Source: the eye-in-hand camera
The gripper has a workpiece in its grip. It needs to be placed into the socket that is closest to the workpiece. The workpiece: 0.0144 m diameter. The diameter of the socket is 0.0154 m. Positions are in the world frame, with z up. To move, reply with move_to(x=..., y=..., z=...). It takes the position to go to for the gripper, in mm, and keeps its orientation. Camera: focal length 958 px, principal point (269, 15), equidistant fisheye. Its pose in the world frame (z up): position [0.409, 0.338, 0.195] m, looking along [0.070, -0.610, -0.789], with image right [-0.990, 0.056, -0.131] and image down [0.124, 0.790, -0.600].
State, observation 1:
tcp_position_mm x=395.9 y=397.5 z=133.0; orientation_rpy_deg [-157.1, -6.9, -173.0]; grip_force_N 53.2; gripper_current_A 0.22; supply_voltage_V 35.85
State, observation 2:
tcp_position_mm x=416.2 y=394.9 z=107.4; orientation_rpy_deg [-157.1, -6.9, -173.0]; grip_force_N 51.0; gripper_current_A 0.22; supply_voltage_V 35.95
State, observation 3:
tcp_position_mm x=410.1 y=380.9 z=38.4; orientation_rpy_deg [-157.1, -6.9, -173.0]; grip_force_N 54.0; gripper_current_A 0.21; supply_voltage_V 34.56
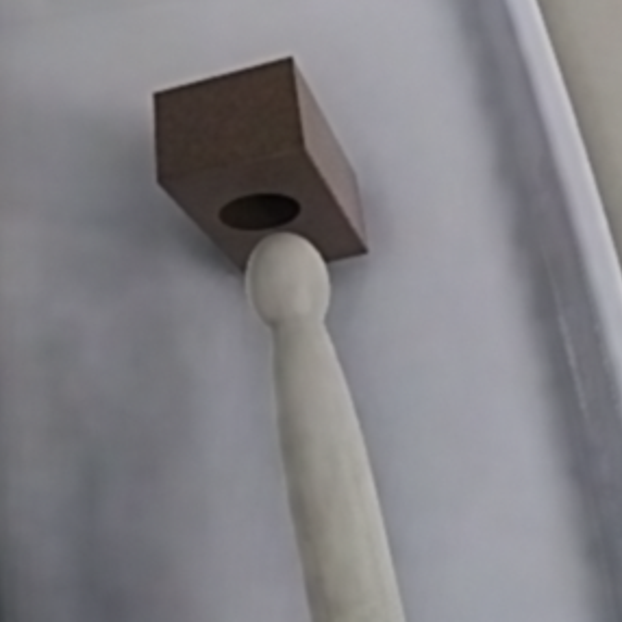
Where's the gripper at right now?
x=410.1 y=380.9 z=38.4

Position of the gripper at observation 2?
x=416.2 y=394.9 z=107.4
